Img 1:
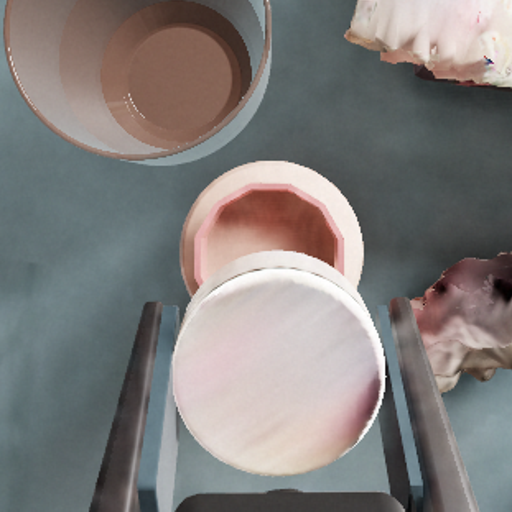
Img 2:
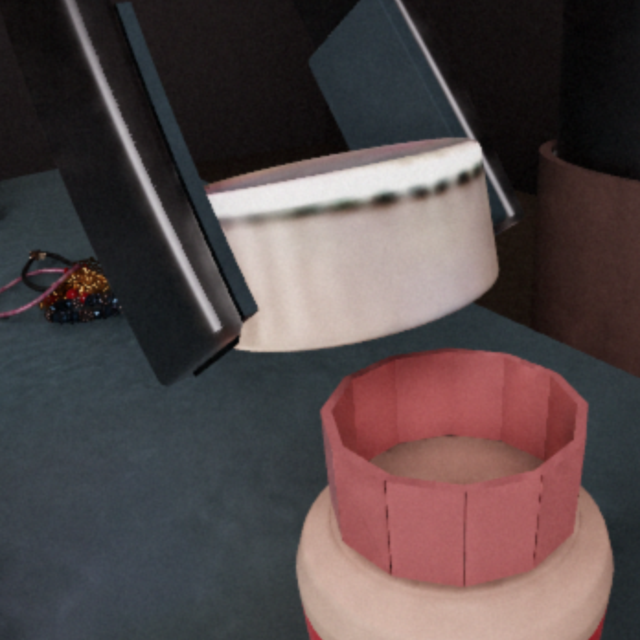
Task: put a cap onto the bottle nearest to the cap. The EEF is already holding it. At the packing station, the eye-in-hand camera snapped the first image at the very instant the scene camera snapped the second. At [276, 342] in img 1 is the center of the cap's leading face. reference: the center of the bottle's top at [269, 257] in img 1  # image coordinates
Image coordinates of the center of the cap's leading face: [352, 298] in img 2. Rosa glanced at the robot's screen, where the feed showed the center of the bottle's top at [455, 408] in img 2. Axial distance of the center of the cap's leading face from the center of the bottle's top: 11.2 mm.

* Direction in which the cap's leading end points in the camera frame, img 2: [0.15, 0.95, 0.29]
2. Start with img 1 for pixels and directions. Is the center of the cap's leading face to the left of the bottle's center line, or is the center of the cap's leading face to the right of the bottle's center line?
Right
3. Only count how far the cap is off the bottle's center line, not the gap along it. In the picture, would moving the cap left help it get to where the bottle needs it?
Yes
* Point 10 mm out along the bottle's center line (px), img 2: [456, 339]
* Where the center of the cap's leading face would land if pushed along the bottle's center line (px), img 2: [356, 370]
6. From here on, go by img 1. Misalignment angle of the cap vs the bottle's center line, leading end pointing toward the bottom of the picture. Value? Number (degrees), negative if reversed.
-11
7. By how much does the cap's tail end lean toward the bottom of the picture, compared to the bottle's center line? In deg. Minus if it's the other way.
11
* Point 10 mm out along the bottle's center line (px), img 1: [268, 260]
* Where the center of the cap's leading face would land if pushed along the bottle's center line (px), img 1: [277, 334]
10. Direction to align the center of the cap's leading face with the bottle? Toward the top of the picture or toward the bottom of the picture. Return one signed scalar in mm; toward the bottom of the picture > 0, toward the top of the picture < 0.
-17.4
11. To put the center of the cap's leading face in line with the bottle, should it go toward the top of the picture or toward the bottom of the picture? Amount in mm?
Up, 17.4 mm
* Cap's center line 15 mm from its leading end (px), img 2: [331, 192]
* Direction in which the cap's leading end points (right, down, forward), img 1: [0.00, -0.13, 0.99]
